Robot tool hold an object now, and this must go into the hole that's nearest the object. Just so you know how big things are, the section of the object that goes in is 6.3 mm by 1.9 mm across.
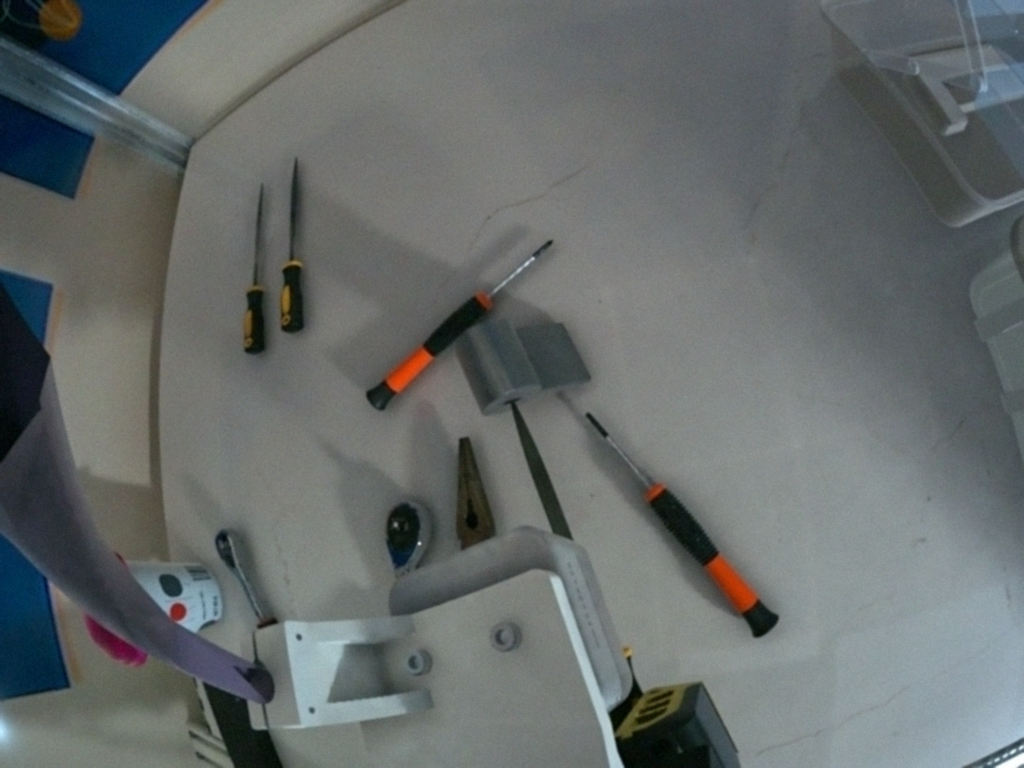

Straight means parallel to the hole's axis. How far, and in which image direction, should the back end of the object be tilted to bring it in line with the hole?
4° to the right

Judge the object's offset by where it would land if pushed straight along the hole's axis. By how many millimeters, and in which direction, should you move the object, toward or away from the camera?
5.6 mm away from the camera

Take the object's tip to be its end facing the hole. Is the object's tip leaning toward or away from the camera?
It's leaning away from the camera.

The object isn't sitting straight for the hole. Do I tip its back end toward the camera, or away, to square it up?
Away
